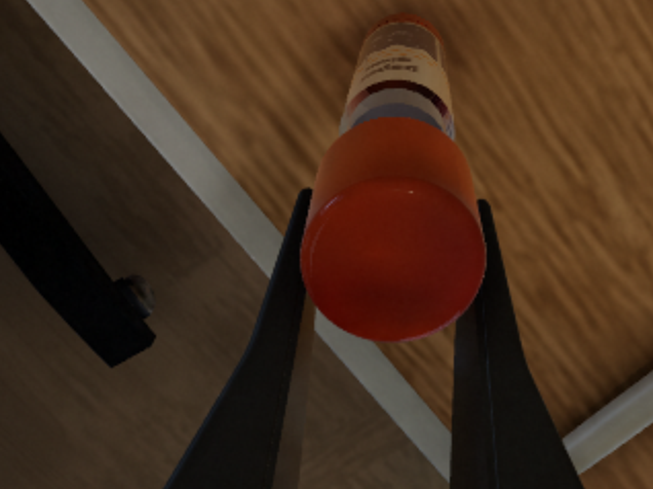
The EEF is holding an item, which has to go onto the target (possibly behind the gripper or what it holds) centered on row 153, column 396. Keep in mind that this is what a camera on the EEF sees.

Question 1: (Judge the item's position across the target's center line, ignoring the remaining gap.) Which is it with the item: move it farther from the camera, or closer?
Move it farther from the camera, 5.0 mm.
